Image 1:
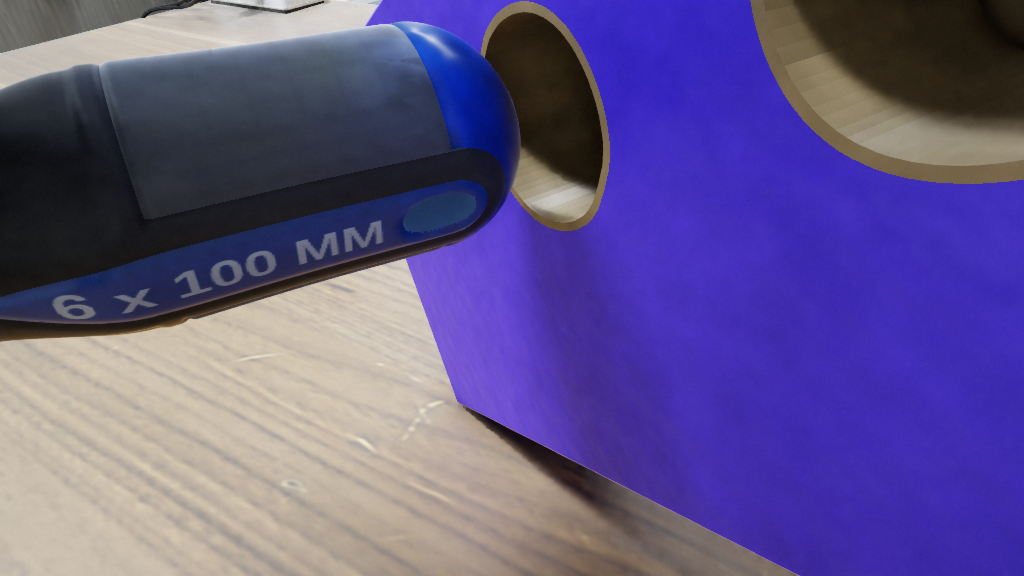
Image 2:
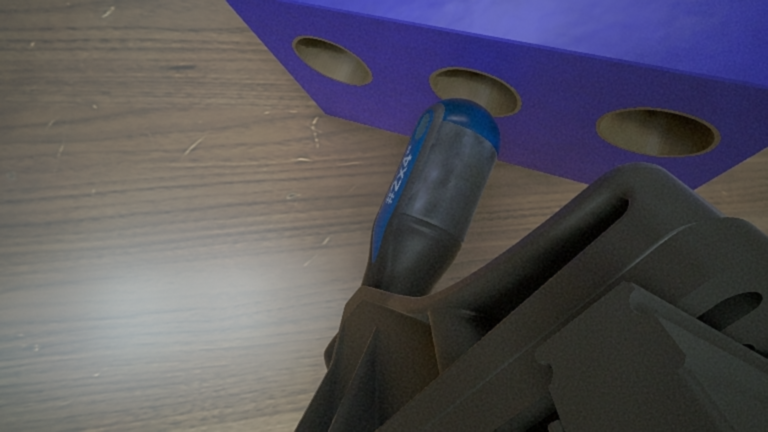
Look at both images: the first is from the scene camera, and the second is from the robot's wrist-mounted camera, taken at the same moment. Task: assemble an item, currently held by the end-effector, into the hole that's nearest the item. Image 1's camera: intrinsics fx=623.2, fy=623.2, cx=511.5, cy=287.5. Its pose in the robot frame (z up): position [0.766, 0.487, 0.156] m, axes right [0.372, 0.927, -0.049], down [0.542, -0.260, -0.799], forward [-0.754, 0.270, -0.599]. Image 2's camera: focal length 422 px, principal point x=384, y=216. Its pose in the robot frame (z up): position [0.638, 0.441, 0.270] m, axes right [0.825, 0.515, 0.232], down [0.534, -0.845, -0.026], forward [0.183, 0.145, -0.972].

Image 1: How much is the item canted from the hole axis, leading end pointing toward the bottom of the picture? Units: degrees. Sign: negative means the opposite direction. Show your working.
Leading end at x=501, y=122
50 mm back along its center line: x=167, y=195
If it were straight, that would be at x=176, y=218
The difference has a component of 24.7 px toward the top of the picture
At about 7.99 px/mm, that's 24.7 / 7.99 = 3.1 mm
Its back end leans asin(3.1 / 50) = 4° that way, so its leading end points toward the bottom of the picture
Final answer: 4
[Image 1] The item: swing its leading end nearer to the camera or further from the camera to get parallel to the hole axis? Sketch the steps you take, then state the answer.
If it were straight, the item would be seen about 62° from end-on
It's seen about 64° from end-on
Its back end leans 64 - 62 = 2° further from the camera, so its leading end points nearer to the camera
Final answer: Further
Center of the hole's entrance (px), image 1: x=536, y=124
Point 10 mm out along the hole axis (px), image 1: x=485, y=139
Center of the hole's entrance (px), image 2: x=474, y=94
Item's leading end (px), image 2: x=470, y=107
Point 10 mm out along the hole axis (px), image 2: x=465, y=116
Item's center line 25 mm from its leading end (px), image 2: x=447, y=163
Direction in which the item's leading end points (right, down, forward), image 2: [0.39, -0.91, 0.16]
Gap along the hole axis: 6.6 mm
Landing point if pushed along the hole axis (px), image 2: x=475, y=92
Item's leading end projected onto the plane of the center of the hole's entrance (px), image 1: x=534, y=112
